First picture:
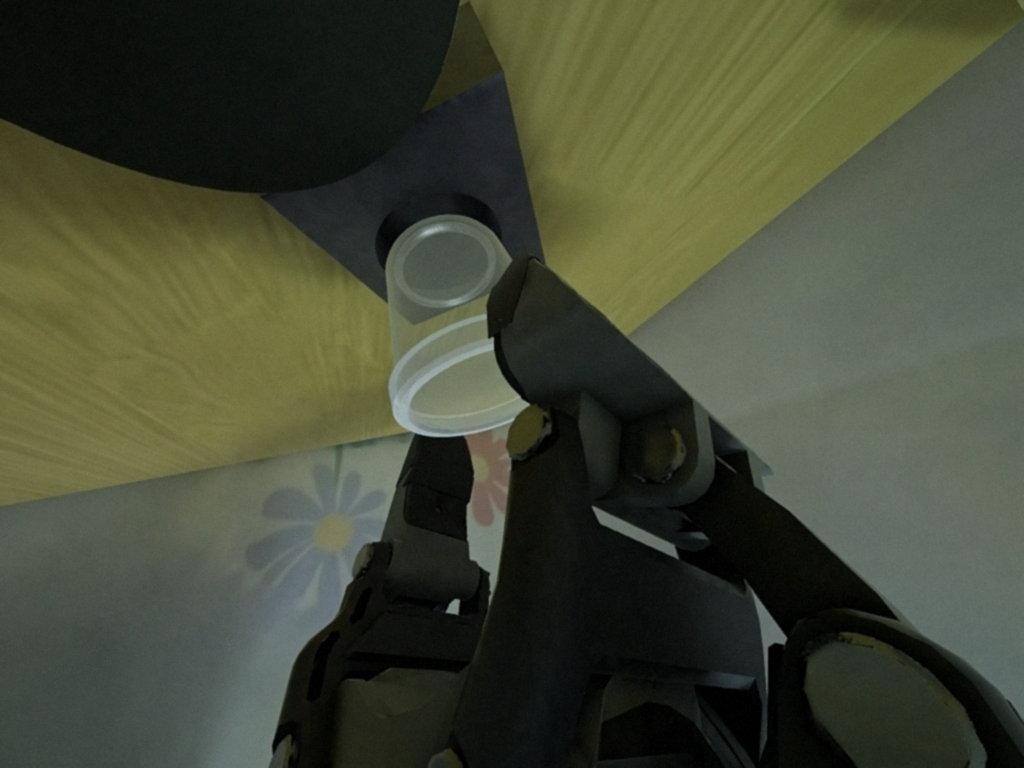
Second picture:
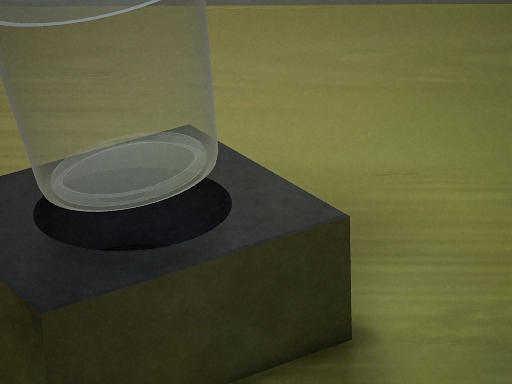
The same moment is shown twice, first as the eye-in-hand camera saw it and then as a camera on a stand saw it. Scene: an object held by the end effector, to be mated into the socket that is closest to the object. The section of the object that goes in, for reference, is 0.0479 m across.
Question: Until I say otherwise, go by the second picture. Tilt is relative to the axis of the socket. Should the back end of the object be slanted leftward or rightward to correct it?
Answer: It should be slanted rightward.

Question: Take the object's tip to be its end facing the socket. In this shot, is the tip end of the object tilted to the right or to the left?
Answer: It's tilted to the right.

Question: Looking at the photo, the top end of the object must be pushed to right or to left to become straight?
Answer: right
